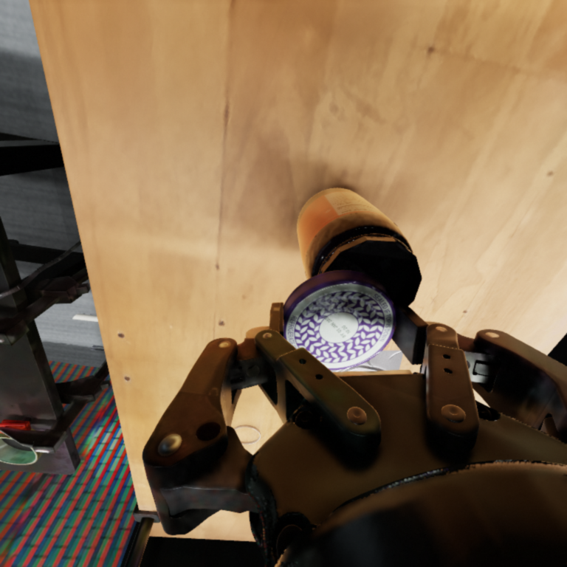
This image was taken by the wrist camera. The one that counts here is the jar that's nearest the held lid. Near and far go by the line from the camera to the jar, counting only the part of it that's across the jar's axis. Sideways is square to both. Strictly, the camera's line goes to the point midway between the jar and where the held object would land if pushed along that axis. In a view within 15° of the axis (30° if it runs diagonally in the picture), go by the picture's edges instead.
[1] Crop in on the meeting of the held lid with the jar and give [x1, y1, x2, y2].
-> [140, 140, 460, 460]
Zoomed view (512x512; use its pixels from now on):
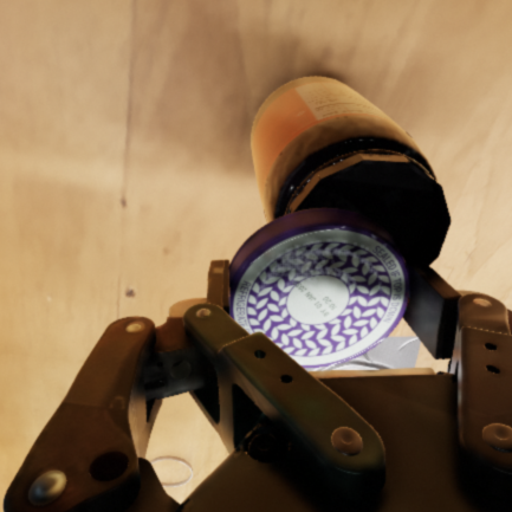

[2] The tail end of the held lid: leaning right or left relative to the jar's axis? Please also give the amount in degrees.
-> 0.9° right

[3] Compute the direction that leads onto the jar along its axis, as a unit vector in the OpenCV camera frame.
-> [-0.01, -0.49, 0.87]

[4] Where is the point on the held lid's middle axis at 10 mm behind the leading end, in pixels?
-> (318, 303)

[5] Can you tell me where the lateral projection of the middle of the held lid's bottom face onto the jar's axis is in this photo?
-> (373, 245)

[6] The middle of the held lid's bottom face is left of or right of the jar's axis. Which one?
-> Left

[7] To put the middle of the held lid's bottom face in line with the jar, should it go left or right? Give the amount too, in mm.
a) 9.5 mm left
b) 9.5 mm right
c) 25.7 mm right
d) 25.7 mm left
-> c

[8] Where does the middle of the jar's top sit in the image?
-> (367, 235)

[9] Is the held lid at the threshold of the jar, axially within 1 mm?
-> No

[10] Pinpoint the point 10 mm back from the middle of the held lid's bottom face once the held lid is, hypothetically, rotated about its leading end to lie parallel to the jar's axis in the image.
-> (318, 303)

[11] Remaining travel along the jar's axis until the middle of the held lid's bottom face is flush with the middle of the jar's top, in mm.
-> 7.0 mm

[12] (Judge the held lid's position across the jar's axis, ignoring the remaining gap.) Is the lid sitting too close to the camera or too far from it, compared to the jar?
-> Too far

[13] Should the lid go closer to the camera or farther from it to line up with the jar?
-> Closer

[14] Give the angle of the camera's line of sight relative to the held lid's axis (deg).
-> 39.0

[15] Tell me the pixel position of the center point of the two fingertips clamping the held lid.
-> (306, 272)

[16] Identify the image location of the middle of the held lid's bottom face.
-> (313, 286)

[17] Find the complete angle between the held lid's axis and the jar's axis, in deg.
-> 1.1
